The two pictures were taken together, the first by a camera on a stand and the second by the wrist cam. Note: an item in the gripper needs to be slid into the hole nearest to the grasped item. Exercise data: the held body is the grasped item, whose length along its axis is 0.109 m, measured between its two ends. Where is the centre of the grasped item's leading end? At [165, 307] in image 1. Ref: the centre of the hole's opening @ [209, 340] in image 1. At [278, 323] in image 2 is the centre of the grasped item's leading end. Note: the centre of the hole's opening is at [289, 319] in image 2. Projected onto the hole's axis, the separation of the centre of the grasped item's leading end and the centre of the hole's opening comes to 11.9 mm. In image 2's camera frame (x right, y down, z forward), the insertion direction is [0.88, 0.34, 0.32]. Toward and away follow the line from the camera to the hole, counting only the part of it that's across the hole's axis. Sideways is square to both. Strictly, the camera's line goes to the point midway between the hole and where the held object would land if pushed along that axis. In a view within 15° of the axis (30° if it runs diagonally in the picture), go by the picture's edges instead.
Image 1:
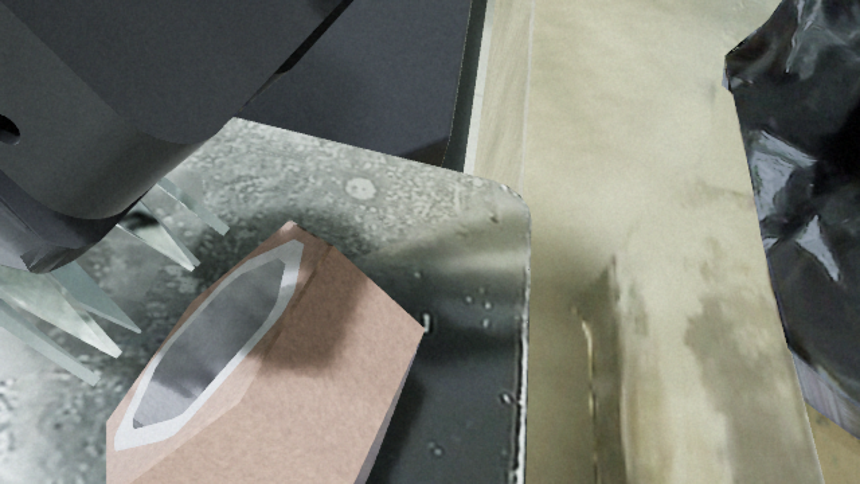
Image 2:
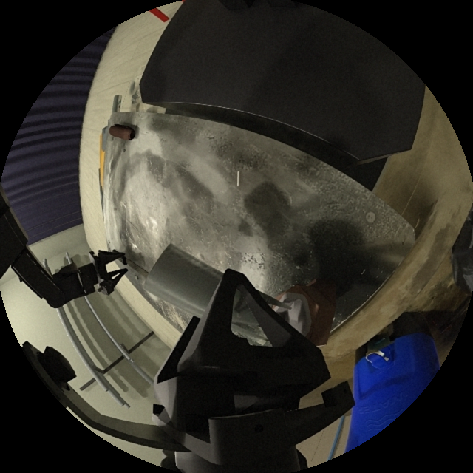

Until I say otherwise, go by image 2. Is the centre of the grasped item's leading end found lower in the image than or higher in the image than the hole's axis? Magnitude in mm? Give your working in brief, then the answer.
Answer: Leading end at [278, 323], hole at [289, 319]
Gap along the axis ≈ 11.9 mm
Pushed straight in, it lands at [288, 324]
Its miss has a component of 4.8 px toward the bottom of the picture
Scale that way ≈ 1.07 px/mm
Offset = 4.8 / 1.07 = 4.5 mm
Answer: Lower, 4.5 mm

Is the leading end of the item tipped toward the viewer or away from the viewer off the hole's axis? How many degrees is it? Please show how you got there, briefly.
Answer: If it were straight, the item would be seen about 50° from end-on
It's seen about 52° from end-on
Its rear end leans 52 - 50 = 2° away from the viewer, so its leading end points toward the viewer
Answer: Toward, 2°
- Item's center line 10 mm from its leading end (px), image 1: [120, 275]
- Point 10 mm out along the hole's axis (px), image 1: [169, 310]
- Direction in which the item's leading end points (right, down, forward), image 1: [0.75, 0.62, 0.23]
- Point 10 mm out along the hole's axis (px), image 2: [281, 318]
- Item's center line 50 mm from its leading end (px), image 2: [228, 303]
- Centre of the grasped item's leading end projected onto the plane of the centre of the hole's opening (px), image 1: [213, 344]

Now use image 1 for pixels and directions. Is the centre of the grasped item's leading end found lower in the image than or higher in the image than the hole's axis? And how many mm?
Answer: Lower, 0.2 mm
